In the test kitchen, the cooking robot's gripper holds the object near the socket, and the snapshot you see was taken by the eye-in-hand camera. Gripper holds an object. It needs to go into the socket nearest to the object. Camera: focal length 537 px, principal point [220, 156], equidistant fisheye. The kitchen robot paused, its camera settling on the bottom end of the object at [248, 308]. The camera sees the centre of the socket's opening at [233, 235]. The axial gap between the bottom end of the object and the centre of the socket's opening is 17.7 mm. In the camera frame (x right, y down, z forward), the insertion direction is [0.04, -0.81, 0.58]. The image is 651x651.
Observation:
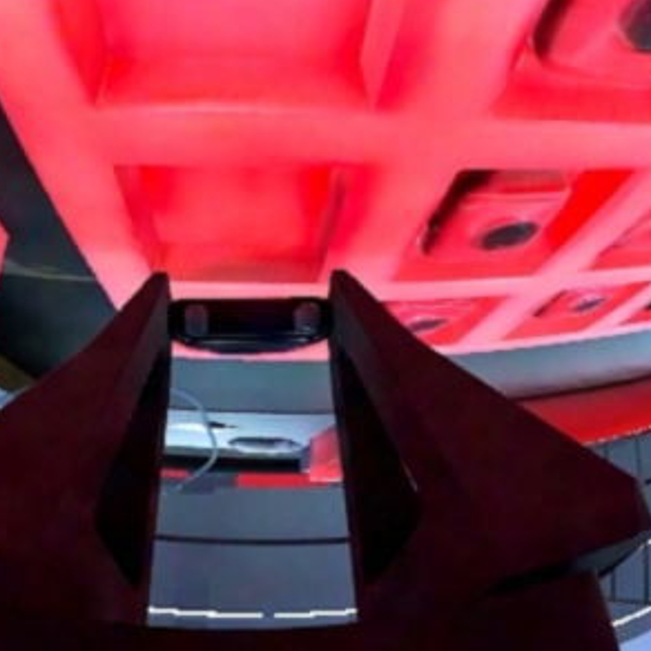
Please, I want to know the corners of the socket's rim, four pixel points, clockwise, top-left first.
[109, 162], [356, 166], [318, 283], [152, 279]

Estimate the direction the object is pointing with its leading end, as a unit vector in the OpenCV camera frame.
[0.00, -0.92, 0.38]

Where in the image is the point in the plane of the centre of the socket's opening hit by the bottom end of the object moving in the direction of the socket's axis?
[250, 240]

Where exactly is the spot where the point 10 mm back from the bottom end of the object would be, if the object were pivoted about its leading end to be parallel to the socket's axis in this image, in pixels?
[247, 349]

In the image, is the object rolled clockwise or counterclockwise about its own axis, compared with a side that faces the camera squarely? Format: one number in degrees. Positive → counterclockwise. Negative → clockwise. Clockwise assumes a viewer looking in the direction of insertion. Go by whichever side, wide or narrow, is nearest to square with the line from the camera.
-1

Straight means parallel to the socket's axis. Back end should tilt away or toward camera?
toward

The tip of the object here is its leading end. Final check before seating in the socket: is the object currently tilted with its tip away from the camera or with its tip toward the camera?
It is tilted with its tip 13° toward the camera.

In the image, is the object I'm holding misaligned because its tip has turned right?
No
